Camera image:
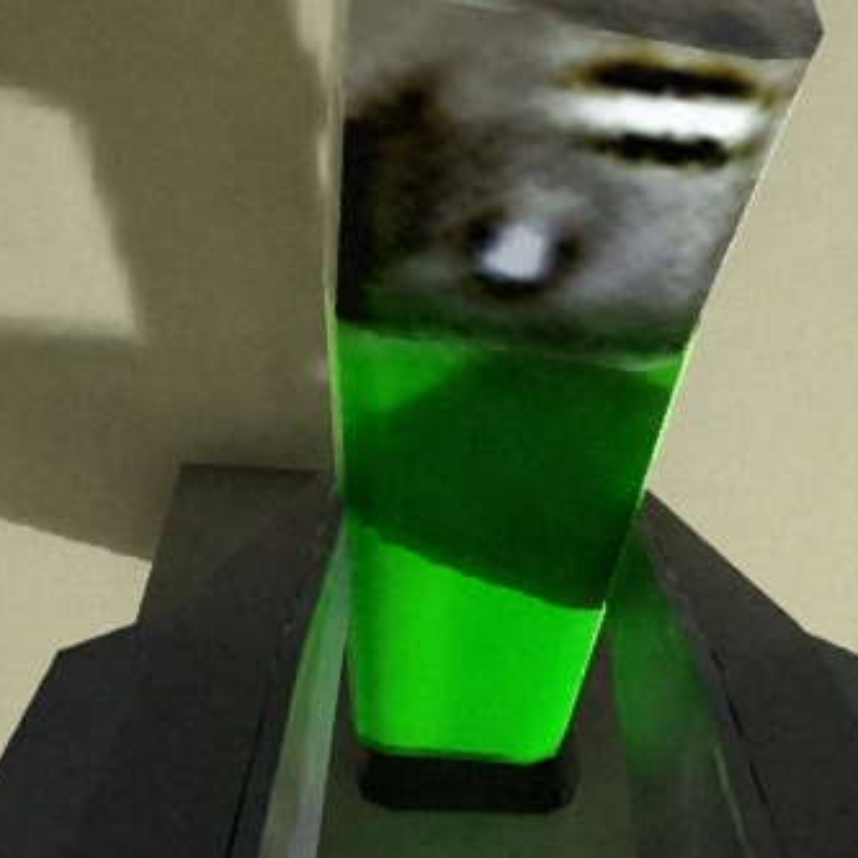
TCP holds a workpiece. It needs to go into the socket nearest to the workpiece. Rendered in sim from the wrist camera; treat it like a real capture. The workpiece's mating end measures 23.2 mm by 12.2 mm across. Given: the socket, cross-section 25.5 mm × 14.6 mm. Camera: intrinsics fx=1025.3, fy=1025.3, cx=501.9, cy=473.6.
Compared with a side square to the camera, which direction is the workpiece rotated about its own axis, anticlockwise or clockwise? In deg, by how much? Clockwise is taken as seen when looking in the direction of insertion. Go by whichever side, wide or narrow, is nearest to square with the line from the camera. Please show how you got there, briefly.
Across its leading end, its midline runs from (353,699) to (564,714)
Square to the camera, that would run from (354,691) to (564,722)
So it's rolled about 5° anticlockwise
Final answer: Anticlockwise, 5°

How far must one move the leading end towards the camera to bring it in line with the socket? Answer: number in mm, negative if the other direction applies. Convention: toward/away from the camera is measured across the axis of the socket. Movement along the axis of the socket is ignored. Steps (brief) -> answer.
Leading end at (459,706), socket at (468,753)
Gap along the axis ≈ 7.5 mm
Pushed straight in, it lands at (453,746)
Its miss has a component of 5.3 px further from the camera
Scale that way ≈ 7.58 px/mm
Offset = 5.3 / 7.58 = 0.7 mm
Final answer: 0.7

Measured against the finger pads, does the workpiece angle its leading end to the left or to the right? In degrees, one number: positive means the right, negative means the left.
-1

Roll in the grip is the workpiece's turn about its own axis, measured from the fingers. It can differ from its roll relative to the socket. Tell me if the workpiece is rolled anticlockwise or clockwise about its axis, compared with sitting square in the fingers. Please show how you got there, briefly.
Across its leading end, its midline runs from (353,699) to (564,714)
Square in the fingers, that would run from (353,701) to (564,711)
So it's rolled about 2° clockwise
Final answer: Clockwise

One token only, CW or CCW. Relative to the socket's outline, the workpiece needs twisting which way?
CCW

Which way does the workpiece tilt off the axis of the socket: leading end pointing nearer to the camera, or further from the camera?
Further
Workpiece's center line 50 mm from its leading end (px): (506,390)
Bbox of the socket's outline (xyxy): [352, 698, 579, 814]
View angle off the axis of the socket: 34°
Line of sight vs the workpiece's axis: 26°
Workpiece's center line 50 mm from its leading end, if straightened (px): (515,317)
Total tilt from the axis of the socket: 10°
